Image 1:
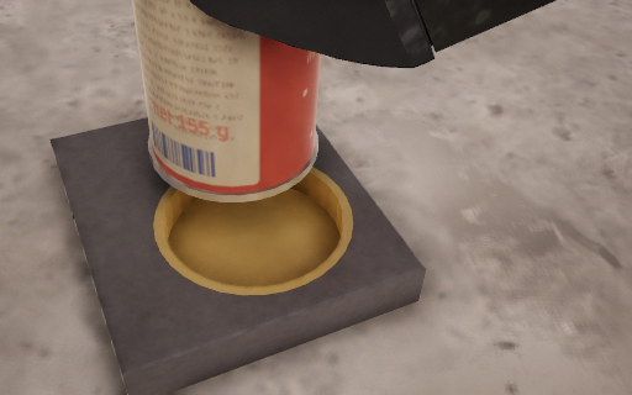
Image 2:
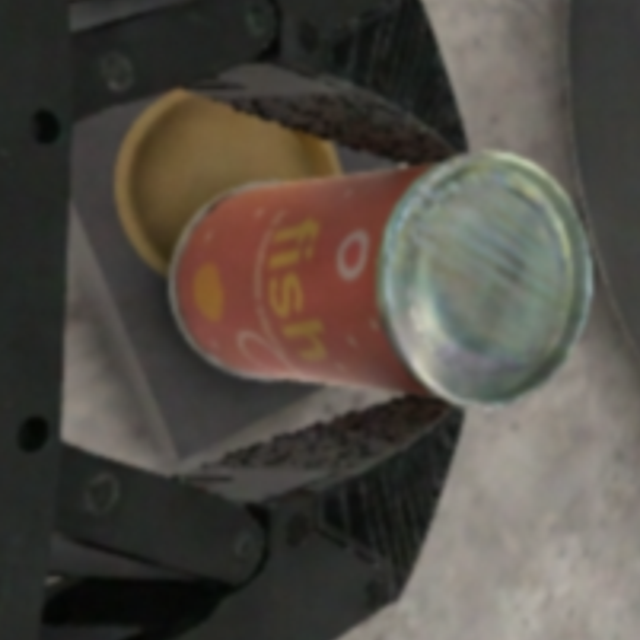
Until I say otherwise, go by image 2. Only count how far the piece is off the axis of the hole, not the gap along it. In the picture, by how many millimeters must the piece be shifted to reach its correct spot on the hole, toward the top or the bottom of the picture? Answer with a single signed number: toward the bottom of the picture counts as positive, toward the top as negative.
-23.8 mm
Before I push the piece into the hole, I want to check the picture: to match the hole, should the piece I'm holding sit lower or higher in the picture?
higher
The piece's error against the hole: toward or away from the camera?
Away
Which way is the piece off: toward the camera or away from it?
Away from the camera, 3.7 mm.
